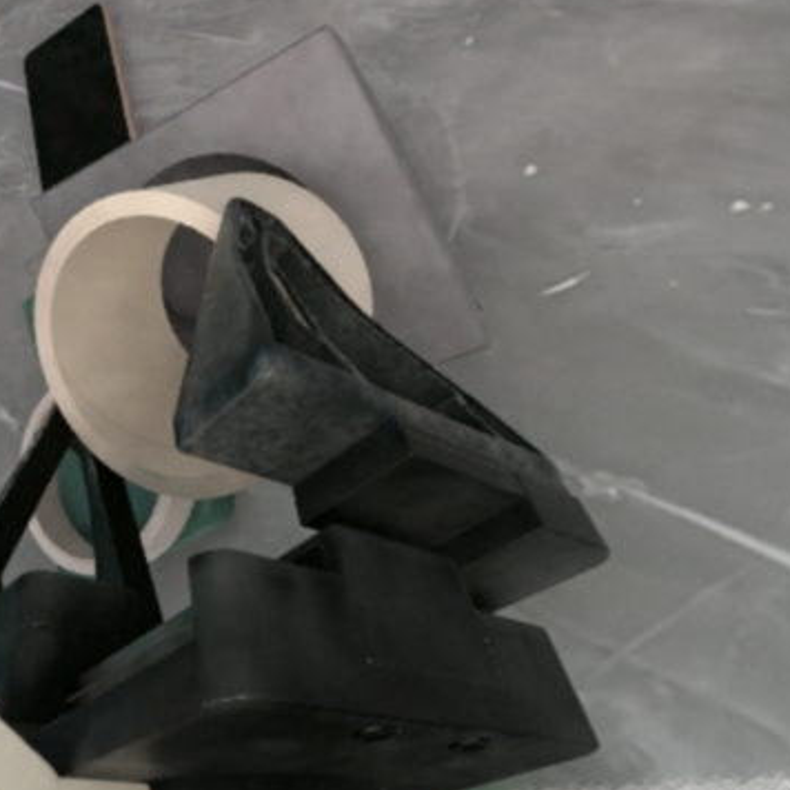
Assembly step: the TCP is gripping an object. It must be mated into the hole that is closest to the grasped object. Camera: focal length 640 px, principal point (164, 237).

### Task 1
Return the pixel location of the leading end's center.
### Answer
(248, 293)
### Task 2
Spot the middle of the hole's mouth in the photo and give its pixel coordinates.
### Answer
(223, 271)
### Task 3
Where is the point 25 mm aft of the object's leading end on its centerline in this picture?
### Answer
(213, 313)
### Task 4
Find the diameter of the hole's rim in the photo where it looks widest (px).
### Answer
238
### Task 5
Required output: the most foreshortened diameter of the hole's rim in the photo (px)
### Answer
220
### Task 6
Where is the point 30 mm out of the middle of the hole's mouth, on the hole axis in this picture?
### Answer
(199, 298)
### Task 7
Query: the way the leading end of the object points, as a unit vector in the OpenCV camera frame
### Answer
[0.52, -0.16, 0.84]
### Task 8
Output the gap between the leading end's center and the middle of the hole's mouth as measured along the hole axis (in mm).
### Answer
12
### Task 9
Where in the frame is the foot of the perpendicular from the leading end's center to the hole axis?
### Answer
(214, 281)
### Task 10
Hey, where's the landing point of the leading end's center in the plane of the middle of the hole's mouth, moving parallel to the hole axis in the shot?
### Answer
(255, 283)
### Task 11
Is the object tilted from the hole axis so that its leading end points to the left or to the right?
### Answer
Right
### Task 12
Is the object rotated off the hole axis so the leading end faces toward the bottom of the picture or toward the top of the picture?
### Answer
Down
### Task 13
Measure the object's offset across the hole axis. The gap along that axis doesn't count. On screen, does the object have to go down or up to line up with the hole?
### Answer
Up
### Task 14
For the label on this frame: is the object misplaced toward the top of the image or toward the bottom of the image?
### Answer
Bottom
